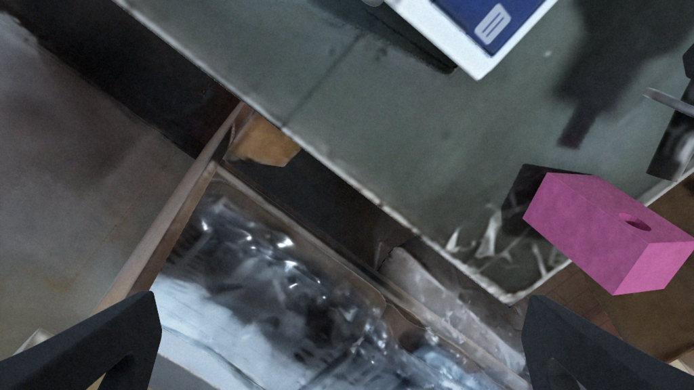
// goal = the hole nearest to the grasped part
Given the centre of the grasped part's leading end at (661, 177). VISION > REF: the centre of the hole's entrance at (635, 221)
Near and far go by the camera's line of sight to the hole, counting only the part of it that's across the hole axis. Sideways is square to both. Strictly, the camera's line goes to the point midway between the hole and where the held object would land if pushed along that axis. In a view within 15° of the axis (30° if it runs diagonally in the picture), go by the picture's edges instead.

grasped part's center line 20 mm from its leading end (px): (677, 143)
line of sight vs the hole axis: 72.9°
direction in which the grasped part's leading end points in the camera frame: [-0.25, 0.92, 0.31]
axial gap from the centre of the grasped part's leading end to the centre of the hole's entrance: 30 mm
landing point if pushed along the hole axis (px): (632, 221)
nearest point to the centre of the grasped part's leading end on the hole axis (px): (664, 178)

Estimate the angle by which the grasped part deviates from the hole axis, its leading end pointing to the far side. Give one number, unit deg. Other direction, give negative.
-6.7

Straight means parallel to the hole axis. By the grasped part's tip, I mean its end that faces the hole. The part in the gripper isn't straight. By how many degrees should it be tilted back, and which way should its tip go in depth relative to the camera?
6.7°, tip away from the camera

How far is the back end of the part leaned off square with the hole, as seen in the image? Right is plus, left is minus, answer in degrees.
-7.2°

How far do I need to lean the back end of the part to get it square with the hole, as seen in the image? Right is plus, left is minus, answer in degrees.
7.2°
